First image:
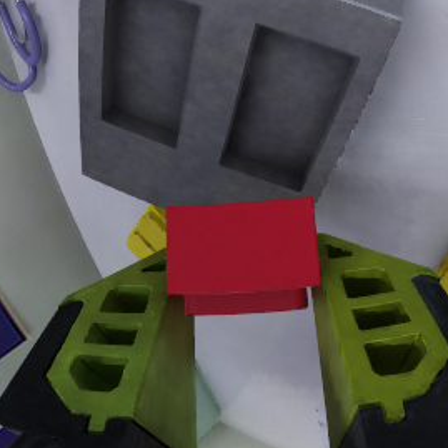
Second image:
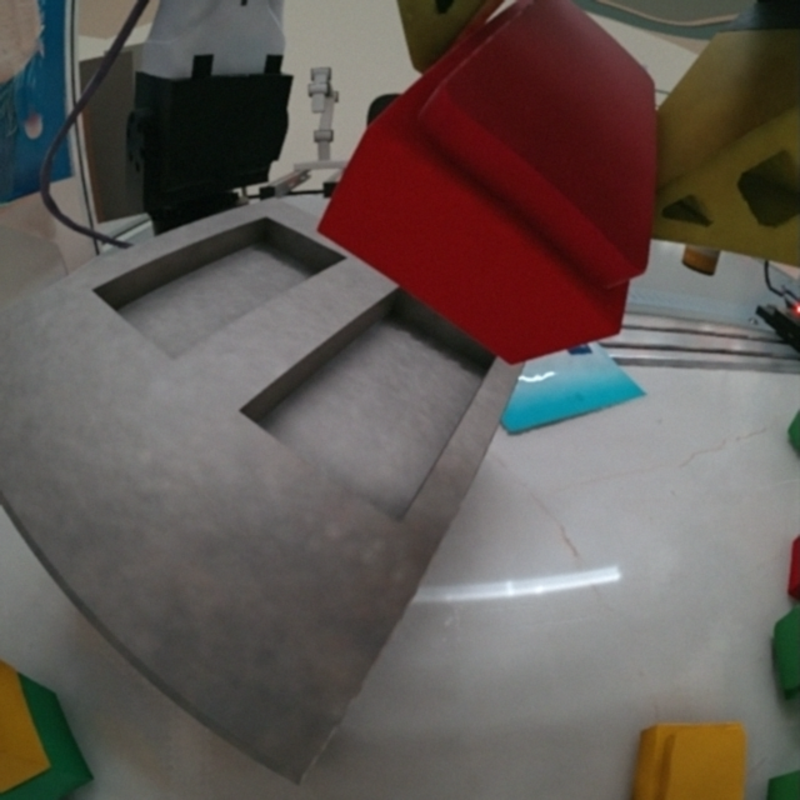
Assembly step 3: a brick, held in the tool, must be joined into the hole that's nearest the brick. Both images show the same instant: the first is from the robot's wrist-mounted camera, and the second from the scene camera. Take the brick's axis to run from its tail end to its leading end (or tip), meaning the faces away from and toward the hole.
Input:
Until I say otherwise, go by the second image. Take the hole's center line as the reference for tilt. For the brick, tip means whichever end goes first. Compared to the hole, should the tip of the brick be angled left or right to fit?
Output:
Right.

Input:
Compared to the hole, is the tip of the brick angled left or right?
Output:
Left.

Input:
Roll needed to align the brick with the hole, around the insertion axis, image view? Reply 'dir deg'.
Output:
cw 14

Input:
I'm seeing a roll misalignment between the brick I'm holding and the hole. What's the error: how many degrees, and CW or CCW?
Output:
14° CCW

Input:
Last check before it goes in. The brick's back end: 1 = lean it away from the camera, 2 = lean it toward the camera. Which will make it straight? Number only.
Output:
1

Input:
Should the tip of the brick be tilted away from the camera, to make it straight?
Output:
No
